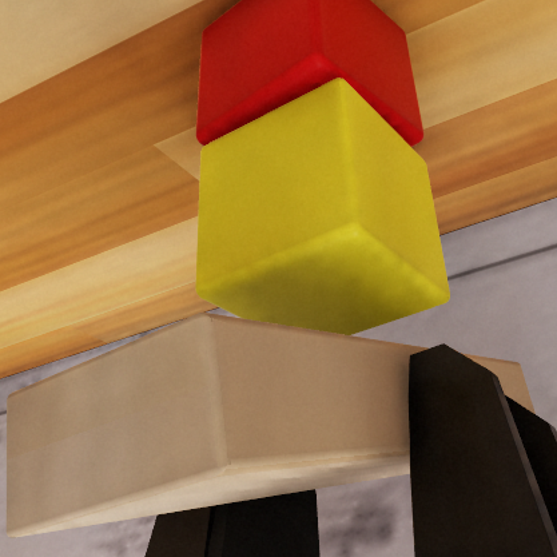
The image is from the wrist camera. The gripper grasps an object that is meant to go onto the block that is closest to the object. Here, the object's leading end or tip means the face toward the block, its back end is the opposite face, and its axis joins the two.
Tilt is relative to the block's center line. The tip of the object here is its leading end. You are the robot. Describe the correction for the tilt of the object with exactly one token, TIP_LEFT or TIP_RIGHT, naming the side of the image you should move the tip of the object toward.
TIP_RIGHT
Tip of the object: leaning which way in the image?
Left
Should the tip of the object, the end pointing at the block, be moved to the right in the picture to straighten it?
Yes
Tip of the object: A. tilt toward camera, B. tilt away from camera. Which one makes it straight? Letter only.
B
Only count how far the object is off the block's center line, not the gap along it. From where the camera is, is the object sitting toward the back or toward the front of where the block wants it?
back
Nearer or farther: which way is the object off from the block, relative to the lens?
Farther
